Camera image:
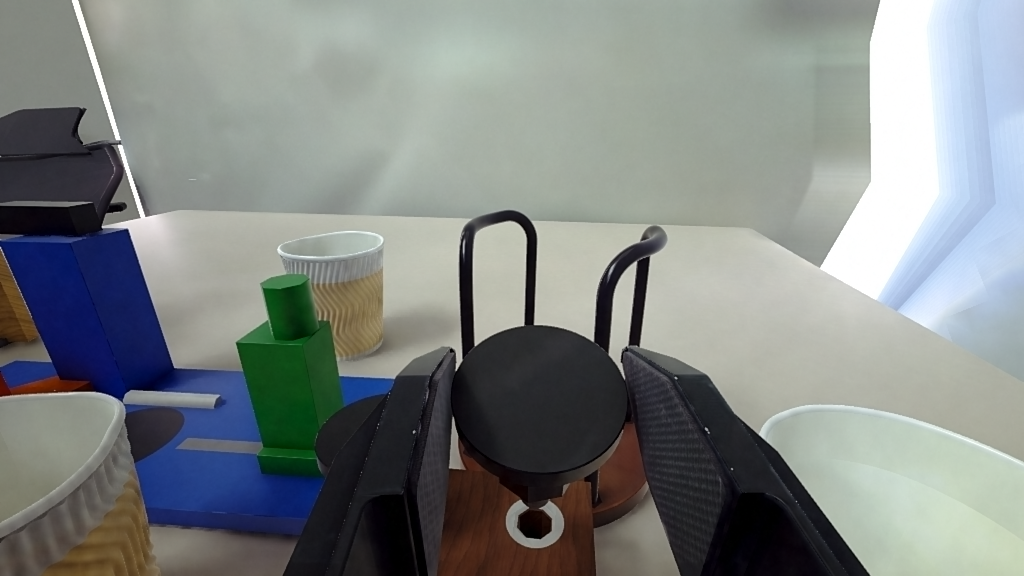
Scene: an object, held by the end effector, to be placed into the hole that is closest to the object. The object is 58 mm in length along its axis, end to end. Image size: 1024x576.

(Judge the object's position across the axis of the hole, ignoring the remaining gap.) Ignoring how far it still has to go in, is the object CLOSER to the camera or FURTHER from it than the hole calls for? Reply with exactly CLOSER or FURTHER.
CLOSER
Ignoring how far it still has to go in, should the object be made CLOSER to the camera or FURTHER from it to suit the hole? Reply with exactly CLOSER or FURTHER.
FURTHER
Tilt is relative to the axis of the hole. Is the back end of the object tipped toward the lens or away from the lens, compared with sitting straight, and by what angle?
Toward the lens, 20°
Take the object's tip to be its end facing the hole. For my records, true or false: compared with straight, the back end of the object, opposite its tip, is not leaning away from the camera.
True
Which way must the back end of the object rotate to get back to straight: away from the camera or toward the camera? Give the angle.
Away from the camera, 20°
